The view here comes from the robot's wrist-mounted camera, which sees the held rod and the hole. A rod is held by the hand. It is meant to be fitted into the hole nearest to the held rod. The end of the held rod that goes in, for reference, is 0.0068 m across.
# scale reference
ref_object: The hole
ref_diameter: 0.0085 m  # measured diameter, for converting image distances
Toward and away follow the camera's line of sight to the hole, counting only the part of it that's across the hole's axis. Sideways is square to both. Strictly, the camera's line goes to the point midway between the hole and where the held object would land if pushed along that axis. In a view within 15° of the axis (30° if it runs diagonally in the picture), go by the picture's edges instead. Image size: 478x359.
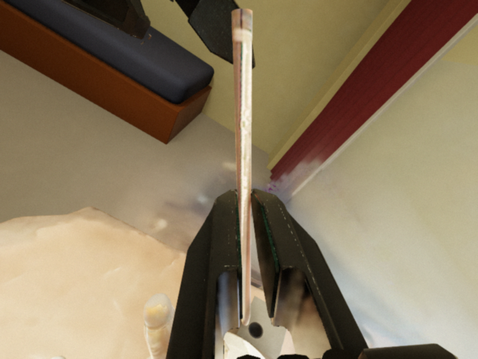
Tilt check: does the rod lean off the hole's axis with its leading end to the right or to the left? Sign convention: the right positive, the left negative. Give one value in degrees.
11
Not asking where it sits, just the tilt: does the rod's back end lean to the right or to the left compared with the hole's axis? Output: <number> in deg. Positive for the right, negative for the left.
-11
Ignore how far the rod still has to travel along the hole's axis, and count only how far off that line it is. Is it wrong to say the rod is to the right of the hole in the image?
Yes
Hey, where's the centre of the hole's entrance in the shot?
(255, 330)
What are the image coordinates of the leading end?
(245, 322)
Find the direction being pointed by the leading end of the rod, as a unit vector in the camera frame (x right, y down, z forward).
[0.02, 0.91, 0.42]
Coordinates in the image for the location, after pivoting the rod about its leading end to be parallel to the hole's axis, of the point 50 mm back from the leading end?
(261, 272)
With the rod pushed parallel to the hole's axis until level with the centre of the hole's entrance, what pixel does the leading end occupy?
(244, 323)
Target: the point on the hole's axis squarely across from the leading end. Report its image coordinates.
(256, 328)
